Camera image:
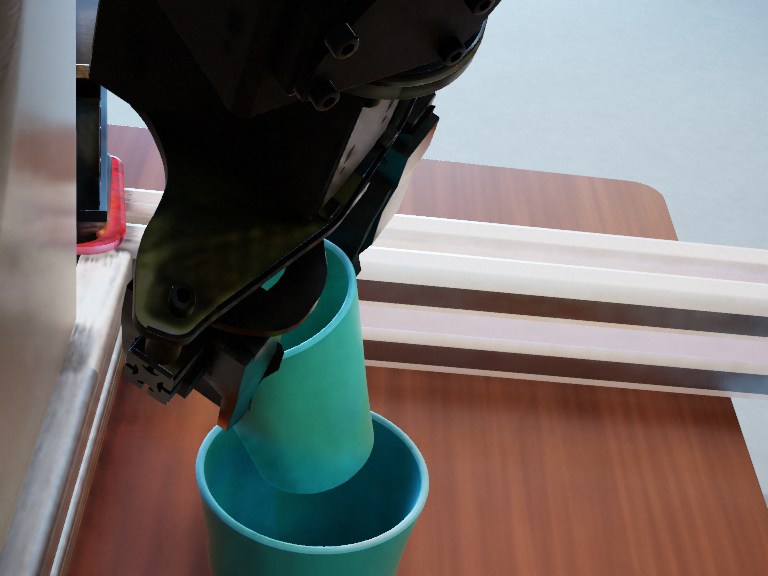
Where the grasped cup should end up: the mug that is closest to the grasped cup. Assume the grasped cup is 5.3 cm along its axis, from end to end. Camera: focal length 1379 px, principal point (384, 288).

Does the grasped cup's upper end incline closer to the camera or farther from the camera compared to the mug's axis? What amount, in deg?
closer, 11°
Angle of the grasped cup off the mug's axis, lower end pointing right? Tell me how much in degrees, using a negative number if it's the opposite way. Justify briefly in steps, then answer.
Lower end at (315, 447)
30 mm back along its center line: (286, 365)
If it were straight, that would be at (326, 349)
The difference has a component of 37.5 px left
At about 4.29 px/mm, that's 37.5 / 4.29 = 8.7 mm
Its upper end leans asin(8.7 / 30) = 17° that way, so its lower end points right
So: 17
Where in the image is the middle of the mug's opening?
(313, 467)
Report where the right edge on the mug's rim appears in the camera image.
(422, 480)
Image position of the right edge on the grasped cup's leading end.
(374, 442)
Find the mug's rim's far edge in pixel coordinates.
(321, 400)
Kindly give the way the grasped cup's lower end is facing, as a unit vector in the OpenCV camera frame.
[0.18, 0.72, 0.67]
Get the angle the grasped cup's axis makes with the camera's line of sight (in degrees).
42°
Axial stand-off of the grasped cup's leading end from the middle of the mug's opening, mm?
6.8 mm
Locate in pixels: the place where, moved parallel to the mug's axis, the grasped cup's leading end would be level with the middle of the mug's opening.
(312, 468)
